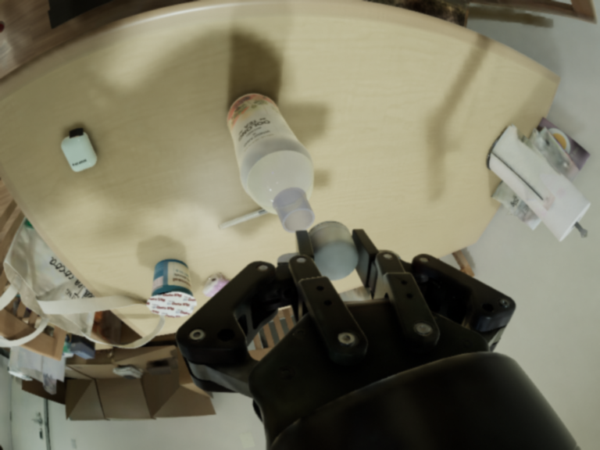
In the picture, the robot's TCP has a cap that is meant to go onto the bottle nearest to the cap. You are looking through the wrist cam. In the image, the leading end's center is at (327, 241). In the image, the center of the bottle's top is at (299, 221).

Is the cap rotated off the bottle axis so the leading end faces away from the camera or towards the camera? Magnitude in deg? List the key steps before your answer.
If it were straight, the cap would be seen about 56° from end-on
It's seen about 31° from end-on
Its back end leans 56 - 31 = 25° towards the camera, so its leading end points away from the camera
Final answer: 25 deg away
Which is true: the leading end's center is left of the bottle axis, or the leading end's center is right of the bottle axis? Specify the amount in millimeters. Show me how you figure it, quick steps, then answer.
Leading end at (327, 241), bottle at (299, 221)
Gap along the axis ≈ 26.4 mm
Pushed straight on, it lands at (314, 214)
Its miss has a component of 16.6 px right
Scale that way ≈ 1.38 px/mm
Offset = 16.6 / 1.38 = 12.0 mm
Final answer: 12.0 mm right
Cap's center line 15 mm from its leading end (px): (331, 253)
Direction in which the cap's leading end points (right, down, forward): [-0.07, -0.43, 0.90]
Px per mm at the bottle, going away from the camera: 0.9
